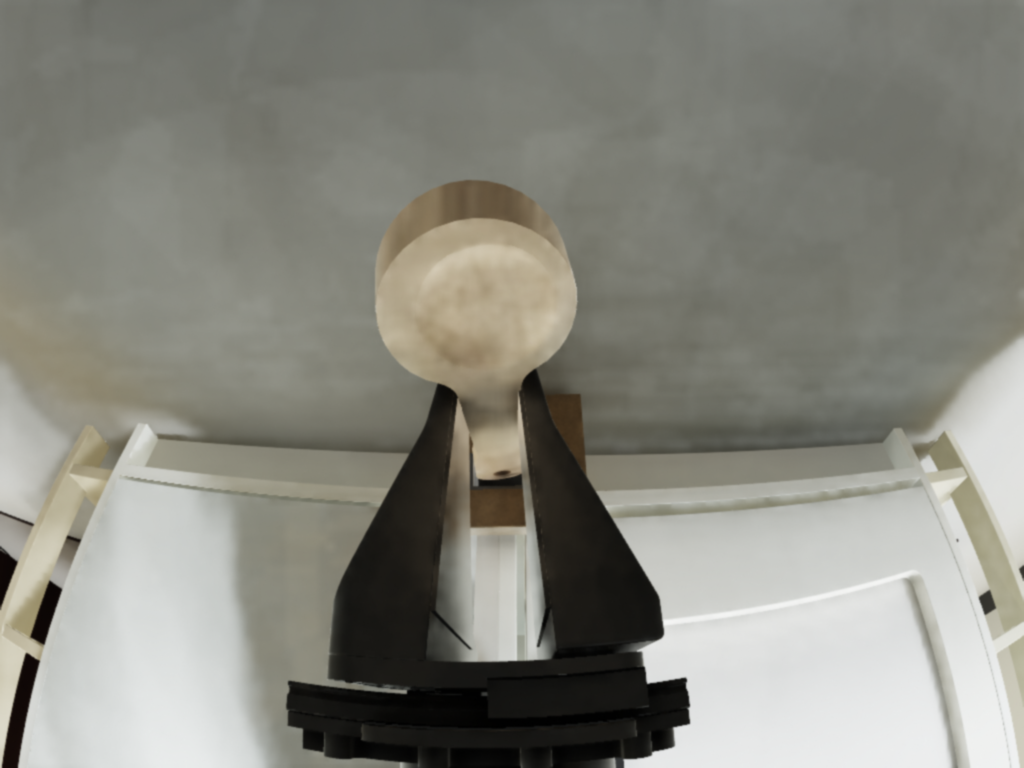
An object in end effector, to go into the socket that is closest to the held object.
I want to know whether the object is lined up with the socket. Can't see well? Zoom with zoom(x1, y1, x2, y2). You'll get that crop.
zoom(440, 400, 580, 540)
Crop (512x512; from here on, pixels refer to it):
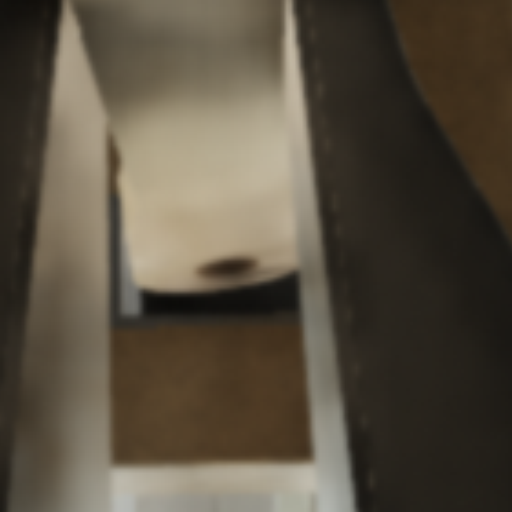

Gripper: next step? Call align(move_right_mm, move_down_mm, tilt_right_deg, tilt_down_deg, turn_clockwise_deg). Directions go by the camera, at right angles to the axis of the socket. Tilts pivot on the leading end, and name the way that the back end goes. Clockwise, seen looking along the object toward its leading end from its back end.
align(0.6, -0.8, 1, 0, 8)
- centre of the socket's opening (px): [231, 257]
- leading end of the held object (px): [225, 255]
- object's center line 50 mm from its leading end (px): [202, 121]
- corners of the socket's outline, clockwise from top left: [120, 204], [341, 199], [345, 310], [120, 315]
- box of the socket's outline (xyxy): [120, 199, 345, 315]
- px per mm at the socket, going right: 8.5

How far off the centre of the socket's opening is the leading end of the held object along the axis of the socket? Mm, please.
Hard to tell when looking along the axis: about 0 to 17 mm. A look from the side would help.
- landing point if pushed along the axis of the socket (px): [226, 263]
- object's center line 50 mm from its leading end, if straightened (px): [208, 125]
